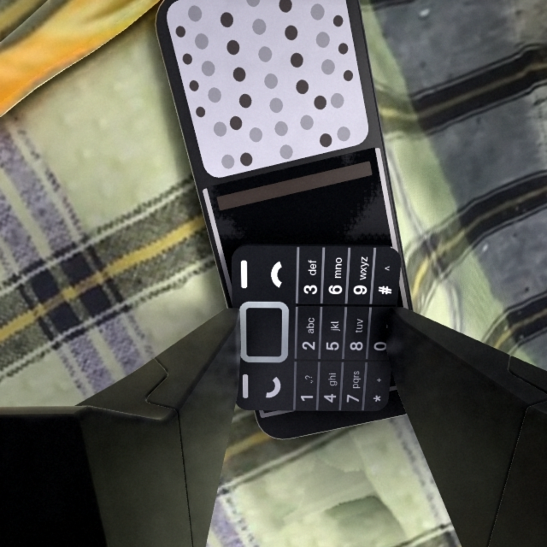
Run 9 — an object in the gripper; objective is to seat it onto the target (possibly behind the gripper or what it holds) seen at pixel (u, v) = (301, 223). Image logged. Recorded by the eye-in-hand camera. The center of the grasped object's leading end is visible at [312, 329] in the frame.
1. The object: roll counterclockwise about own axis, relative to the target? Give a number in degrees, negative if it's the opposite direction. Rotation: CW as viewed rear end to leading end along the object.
-14

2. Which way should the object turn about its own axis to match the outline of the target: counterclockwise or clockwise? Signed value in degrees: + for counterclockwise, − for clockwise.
+14

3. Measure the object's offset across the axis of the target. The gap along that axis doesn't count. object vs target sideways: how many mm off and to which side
3.3 mm, right

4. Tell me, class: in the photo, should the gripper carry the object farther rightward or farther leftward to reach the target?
It should carry it farther leftward.

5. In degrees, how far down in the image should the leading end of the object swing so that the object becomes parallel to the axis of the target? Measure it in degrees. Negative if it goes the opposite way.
+5

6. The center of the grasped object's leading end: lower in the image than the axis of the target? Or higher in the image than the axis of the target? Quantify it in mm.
27.9 mm lower

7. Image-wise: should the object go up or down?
Up

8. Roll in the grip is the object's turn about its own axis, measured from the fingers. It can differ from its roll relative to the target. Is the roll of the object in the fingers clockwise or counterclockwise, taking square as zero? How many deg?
1 degree clockwise

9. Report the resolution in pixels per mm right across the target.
3.8

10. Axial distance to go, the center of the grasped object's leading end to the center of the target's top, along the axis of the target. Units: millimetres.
Can't tell exactly from nearly end-on: roughly 0 to 12 mm. A look from the side would help.

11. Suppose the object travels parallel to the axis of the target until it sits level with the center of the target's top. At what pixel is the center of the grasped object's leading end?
[311, 325]

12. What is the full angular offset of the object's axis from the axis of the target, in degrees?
5
